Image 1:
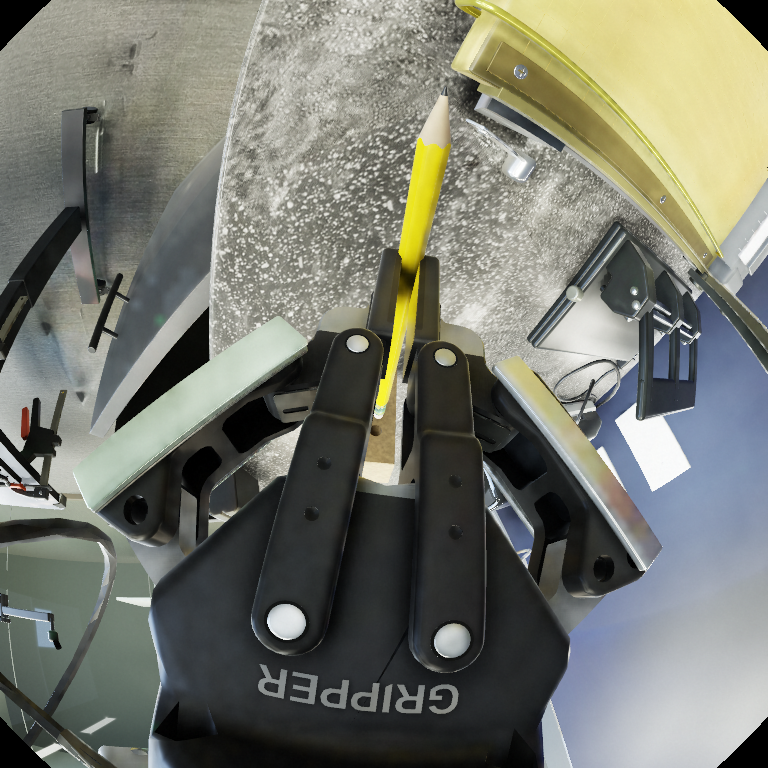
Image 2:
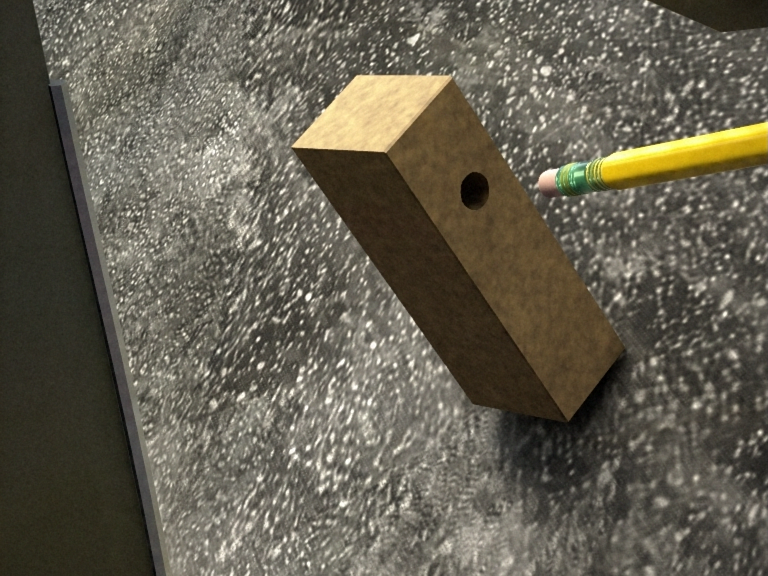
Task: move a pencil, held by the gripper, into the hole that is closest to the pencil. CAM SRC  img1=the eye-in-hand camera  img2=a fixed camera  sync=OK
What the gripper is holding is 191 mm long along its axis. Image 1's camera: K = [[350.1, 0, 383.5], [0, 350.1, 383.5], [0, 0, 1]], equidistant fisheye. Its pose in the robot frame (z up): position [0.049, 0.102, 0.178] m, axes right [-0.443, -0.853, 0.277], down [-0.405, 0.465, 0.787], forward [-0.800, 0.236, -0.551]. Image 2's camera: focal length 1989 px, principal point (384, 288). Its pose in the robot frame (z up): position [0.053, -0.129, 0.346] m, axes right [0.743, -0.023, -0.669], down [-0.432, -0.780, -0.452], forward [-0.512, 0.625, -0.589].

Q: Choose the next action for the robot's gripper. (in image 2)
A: Swing the pencil's back end 9 deg down in the image and 7 deg away from the camera, pivoting on its leading end. Move the pencil 2.6 mm down in the image and 1.7 mm away from the camera. Then slide it straight in.
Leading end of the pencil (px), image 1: (378, 414)
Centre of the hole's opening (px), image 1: (375, 430)
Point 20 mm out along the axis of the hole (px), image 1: (378, 416)
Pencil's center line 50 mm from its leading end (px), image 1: (385, 380)
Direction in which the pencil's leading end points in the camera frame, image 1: [-0.09, 0.43, 0.90]
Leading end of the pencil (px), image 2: (547, 184)
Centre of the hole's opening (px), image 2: (474, 191)
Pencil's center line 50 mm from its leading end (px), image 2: (694, 156)
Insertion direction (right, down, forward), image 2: [-0.63, -0.08, 0.78]
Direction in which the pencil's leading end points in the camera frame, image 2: [-0.53, 0.07, 0.85]
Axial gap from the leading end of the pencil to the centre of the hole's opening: 26.4 mm
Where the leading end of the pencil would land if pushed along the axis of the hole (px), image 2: (470, 179)
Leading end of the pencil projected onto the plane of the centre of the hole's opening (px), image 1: (374, 434)
